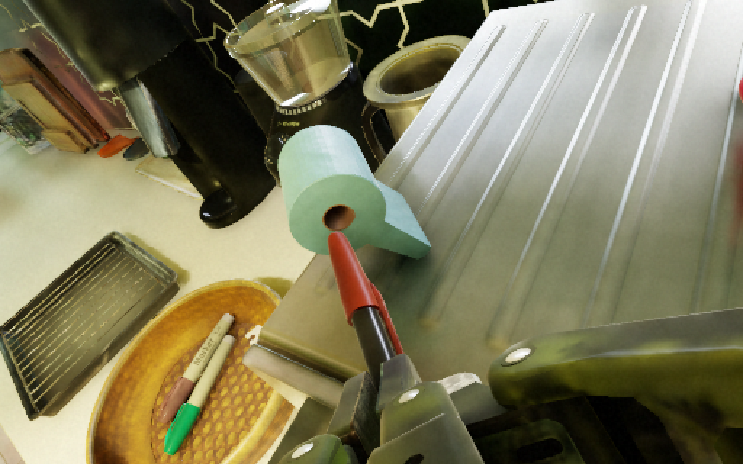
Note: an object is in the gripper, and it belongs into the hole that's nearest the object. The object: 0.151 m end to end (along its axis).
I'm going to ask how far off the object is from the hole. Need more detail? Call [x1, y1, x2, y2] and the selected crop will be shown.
[260, 160, 420, 320]
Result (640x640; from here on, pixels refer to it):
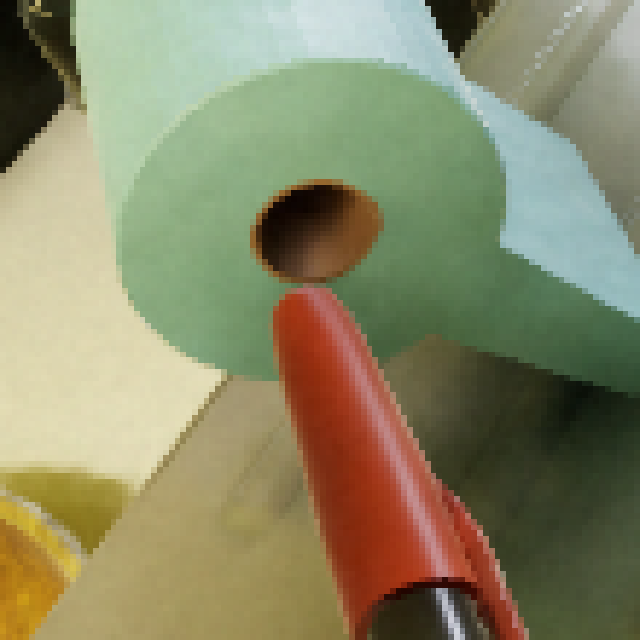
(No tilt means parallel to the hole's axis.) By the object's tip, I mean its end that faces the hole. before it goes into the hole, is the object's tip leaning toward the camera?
yes
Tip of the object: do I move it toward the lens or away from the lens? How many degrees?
Away from the lens, 4°
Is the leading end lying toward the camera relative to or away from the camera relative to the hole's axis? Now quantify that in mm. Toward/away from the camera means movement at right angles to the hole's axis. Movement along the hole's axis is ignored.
toward, 1.6 mm
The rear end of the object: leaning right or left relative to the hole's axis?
right
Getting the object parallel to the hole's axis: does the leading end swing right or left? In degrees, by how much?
right, 2 degrees
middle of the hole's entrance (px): (317, 231)
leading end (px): (305, 310)
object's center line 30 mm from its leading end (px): (395, 556)
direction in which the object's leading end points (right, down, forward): [-0.29, -0.65, 0.70]
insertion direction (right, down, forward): [-0.25, -0.60, 0.76]
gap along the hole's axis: 12.8 mm
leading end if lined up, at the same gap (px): (344, 312)
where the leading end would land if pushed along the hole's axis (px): (279, 229)
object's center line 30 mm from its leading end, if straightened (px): (378, 542)
